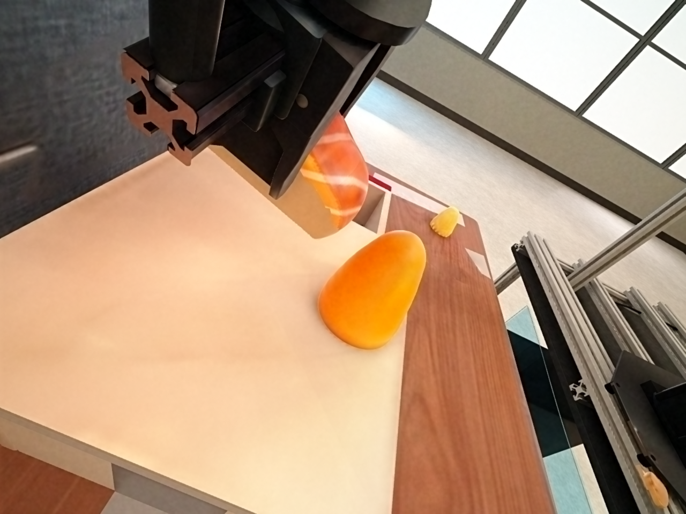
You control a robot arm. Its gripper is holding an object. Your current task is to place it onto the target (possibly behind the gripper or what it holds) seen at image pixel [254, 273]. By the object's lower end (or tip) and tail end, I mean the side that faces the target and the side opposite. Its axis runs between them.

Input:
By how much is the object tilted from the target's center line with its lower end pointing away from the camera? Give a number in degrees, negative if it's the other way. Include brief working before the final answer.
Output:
Lower end at [277, 172]
10 mm back along its center line: [293, 153]
If it were straight, that would be at [286, 146]
The difference has a component of 2.6 px toward the camera
At about 1.41 px/mm, that's 2.6 / 1.41 = 1.8 mm
Its tail end leans asin(1.8 / 10) = 10° that way, so its lower end points away from the camera
Final answer: 10
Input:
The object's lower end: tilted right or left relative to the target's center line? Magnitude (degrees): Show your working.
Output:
Lower end at [277, 172]
10 mm back along its center line: [293, 153]
If it were straight, that would be at [286, 146]
The difference has a component of 8.7 px right
At about 3.23 px/mm, that's 8.7 / 3.23 = 2.7 mm
Its tail end leans asin(2.7 / 10) = 16° that way, so its lower end points left
Final answer: Left, 16°
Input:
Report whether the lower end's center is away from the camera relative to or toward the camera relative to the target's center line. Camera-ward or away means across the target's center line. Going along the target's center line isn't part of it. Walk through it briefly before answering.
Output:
Lower end at [277, 172], target at [254, 273]
Gap along the axis ≈ 44.4 mm
Pushed straight on, it lands at [247, 258]
Its miss has a component of 11.7 px away from the camera
Scale that way ≈ 1.74 px/mm
Offset = 11.7 / 1.74 = 6.7 mm
Final answer: Away
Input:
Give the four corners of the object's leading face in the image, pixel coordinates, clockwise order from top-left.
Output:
[184, 131], [237, 99], [345, 201], [319, 247]
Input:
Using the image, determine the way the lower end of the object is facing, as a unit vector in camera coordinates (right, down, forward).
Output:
[-0.63, 0.42, 0.66]
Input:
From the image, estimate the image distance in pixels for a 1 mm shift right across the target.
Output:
2.5
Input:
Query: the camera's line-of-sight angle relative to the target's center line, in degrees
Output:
42°
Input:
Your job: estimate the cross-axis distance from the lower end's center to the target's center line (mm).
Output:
8.2 mm
